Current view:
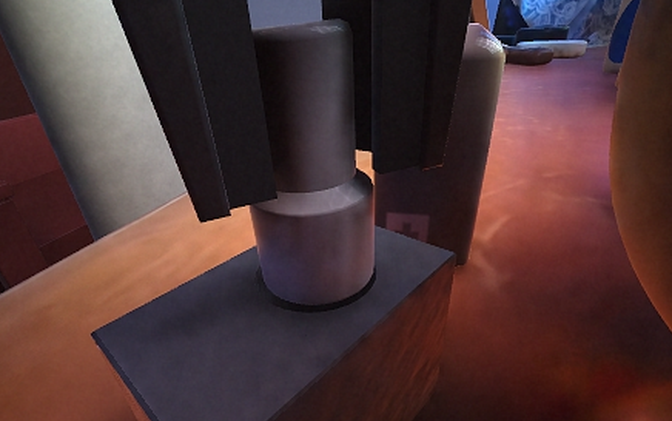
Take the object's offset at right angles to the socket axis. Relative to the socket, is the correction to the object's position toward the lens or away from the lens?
Away from the lens
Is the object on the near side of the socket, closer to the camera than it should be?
Yes
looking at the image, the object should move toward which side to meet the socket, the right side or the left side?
the left side
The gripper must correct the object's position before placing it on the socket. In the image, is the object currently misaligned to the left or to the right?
To the right
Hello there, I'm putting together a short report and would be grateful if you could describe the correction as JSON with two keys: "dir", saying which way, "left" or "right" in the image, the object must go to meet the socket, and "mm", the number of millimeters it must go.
{"dir": "left", "mm": 0.7}
